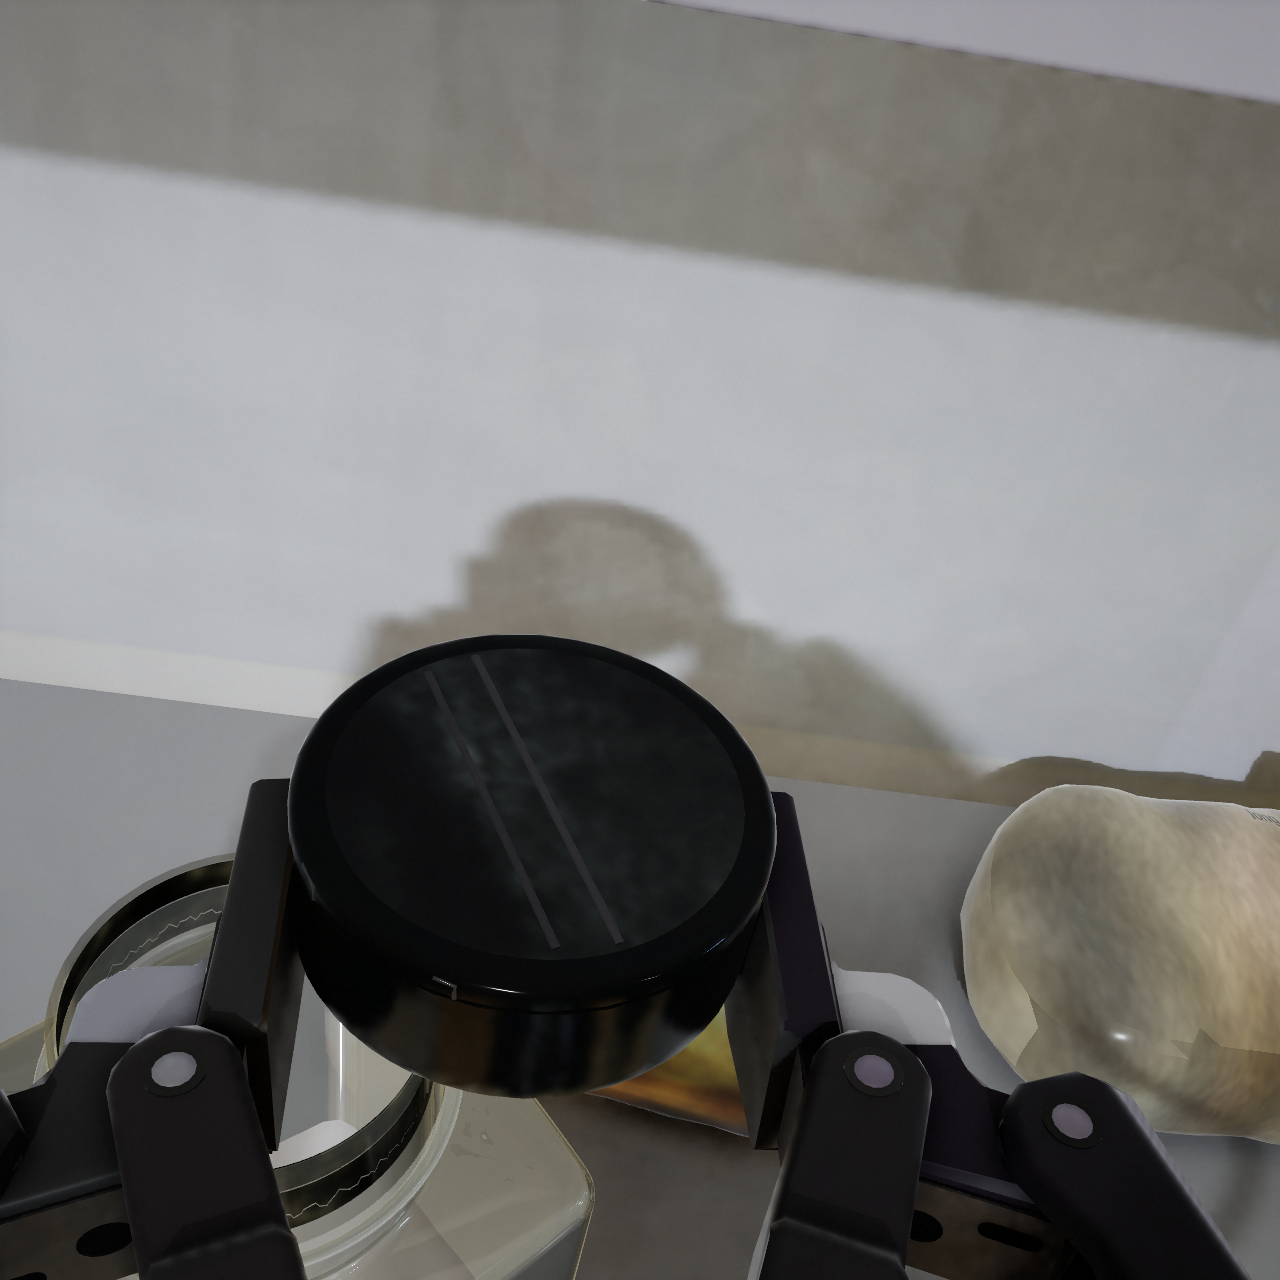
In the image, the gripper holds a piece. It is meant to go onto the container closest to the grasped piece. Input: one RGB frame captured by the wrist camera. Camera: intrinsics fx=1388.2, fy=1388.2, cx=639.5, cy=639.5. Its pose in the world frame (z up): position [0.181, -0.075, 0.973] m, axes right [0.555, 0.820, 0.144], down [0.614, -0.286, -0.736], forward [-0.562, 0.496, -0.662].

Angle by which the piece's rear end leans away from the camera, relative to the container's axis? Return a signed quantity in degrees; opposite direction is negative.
1

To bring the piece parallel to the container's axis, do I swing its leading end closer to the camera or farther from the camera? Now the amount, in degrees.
1 deg farther

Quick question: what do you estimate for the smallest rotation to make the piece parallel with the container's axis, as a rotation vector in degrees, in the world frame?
[1, 1, 0]

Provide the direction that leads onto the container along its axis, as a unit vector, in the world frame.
[0.00, 0.00, -1.00]

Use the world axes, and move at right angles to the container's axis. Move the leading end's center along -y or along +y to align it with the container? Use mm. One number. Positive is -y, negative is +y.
29.1

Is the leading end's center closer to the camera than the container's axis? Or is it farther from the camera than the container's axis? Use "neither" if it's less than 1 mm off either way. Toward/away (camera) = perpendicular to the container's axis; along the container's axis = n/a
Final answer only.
neither
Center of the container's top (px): [250, 1000]
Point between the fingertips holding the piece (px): [523, 821]
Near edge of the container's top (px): [228, 1188]
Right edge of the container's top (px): [446, 999]
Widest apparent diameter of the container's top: 406 px
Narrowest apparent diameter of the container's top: 328 px
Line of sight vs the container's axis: 33 deg
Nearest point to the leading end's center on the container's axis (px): [243, 899]
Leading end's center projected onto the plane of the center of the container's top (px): [509, 995]
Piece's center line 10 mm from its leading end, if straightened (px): [530, 844]
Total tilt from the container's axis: 2 deg
